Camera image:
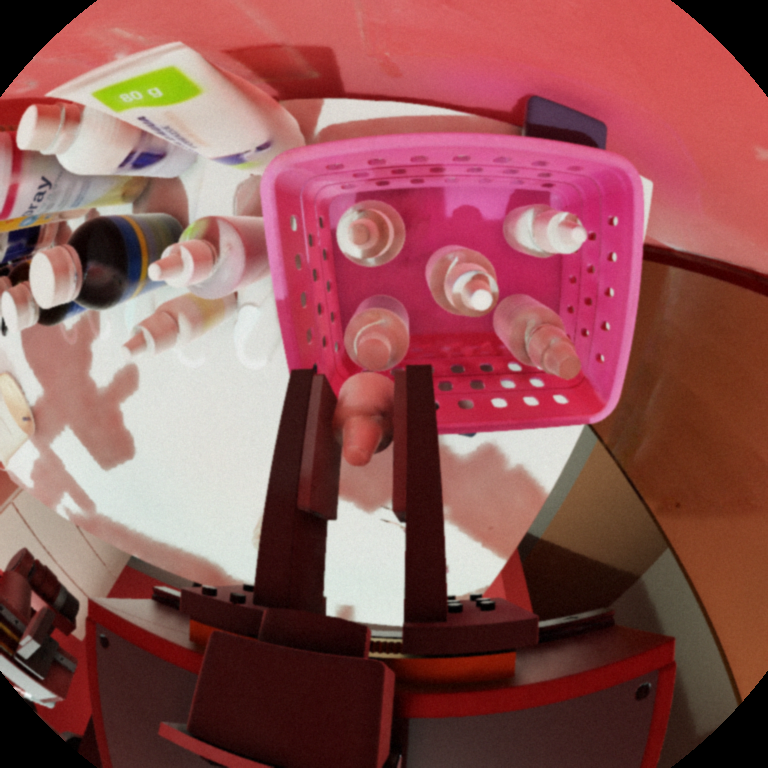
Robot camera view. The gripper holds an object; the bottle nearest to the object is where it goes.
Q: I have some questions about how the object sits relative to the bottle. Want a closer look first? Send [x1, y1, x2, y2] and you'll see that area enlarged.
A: [270, 280, 490, 500]
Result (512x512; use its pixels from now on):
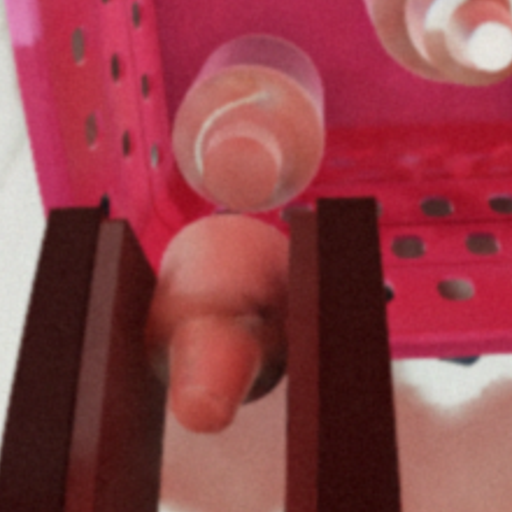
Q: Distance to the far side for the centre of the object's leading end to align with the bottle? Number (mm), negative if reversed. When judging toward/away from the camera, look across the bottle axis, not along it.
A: -2
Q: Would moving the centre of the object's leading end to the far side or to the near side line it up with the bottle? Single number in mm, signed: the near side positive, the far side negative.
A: 2
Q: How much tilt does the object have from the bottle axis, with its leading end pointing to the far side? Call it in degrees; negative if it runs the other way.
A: -1
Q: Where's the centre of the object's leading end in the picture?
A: [232, 277]
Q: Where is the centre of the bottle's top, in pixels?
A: [239, 173]
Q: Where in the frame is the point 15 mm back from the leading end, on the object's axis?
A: [218, 339]
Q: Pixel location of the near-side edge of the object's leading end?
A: [247, 214]
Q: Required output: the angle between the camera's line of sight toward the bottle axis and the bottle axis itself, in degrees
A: 22°
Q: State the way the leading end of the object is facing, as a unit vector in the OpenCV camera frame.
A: [0.08, -0.46, 0.88]
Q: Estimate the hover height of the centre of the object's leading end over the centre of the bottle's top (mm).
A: 34 mm
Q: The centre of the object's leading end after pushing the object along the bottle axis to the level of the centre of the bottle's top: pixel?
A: [251, 184]
